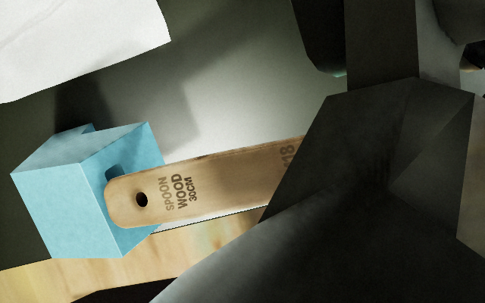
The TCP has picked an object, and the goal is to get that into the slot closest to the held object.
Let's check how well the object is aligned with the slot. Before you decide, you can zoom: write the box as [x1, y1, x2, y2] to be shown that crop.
[0, 23, 280, 303]
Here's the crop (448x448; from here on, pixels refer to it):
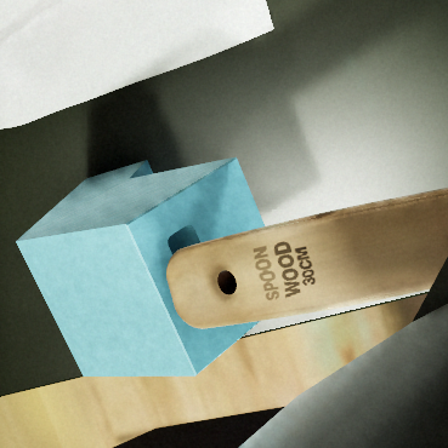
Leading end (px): (178, 290)
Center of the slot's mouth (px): (196, 271)
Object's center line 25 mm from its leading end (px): (247, 276)
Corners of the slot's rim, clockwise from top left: (165, 239), (191, 222), (226, 301), (202, 320)
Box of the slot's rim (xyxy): [165, 222, 226, 320]
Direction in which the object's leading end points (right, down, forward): [-0.81, 0.19, 0.56]
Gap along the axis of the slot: 2 mm
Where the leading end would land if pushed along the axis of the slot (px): (172, 291)
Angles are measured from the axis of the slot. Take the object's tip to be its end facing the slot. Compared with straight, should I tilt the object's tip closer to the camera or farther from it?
Farther from the camera.
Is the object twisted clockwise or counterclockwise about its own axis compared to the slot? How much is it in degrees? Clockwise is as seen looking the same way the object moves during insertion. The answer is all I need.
14° clockwise
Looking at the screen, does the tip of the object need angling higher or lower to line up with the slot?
Higher
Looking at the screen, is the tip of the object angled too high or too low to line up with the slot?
Too low
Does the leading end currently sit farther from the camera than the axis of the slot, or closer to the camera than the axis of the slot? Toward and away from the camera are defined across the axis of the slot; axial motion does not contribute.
Closer
